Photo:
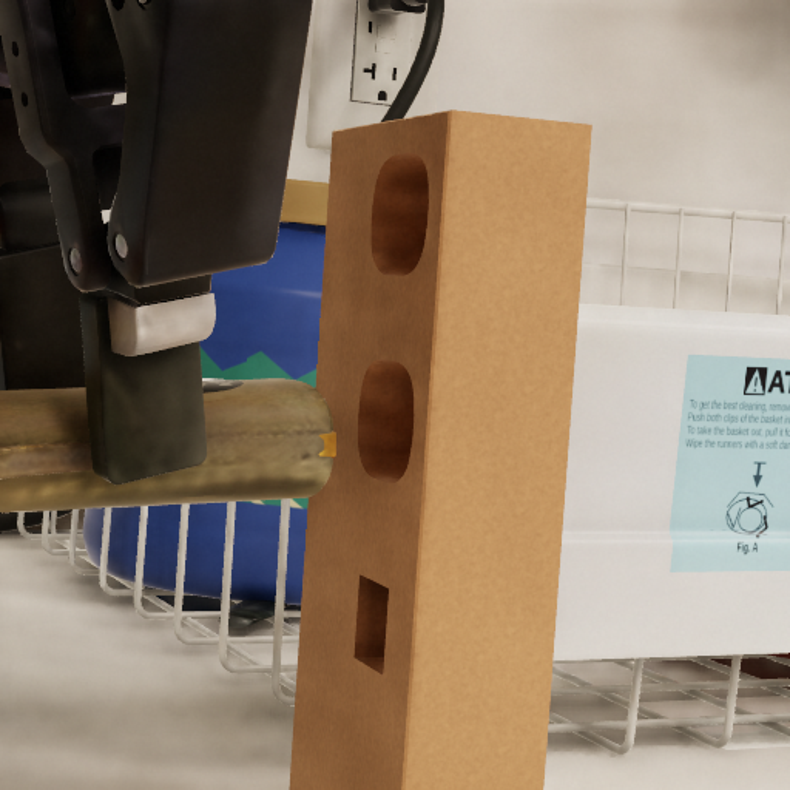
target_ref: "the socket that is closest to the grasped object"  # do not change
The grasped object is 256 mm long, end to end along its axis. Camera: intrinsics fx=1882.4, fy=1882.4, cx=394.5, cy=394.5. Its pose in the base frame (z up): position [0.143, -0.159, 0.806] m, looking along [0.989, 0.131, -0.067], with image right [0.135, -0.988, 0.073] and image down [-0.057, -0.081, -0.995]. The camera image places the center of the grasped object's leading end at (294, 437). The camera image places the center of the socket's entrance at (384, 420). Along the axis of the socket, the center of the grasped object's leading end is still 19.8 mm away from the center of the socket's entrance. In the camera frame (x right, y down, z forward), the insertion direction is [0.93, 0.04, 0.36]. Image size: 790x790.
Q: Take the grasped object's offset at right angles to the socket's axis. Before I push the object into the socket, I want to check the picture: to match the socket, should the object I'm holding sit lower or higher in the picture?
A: higher
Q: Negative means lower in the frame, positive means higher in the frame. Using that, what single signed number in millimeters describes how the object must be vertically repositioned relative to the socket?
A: +4.5 mm
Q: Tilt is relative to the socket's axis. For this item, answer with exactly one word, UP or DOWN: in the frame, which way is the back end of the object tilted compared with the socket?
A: DOWN
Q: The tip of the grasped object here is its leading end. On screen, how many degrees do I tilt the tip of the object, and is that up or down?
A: 4°, down
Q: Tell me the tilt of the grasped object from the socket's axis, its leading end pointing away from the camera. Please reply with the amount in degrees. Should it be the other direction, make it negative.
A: 15
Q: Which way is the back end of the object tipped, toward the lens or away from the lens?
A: Toward the lens
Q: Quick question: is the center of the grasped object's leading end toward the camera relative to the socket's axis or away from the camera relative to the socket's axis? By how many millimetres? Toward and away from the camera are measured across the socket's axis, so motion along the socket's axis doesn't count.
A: Away, 3.6 mm
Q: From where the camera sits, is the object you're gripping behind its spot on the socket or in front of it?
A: Behind
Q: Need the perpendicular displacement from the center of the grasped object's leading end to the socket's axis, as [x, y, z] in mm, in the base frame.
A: [-2.8, -1.5, 4.9]
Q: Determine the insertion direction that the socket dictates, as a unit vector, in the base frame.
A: [0.48, -0.88, 0.00]
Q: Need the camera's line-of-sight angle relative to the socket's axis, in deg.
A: 69°
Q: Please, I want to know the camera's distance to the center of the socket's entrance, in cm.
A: 41.8 cm
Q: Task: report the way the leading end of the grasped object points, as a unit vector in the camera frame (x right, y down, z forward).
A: [0.81, -0.03, 0.59]
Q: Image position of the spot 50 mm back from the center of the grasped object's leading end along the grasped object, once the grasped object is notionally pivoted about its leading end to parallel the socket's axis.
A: (68, 429)
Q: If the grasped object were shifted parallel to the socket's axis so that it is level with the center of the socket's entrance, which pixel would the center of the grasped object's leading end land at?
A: (378, 440)
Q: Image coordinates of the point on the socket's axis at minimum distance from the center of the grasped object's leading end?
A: (300, 417)
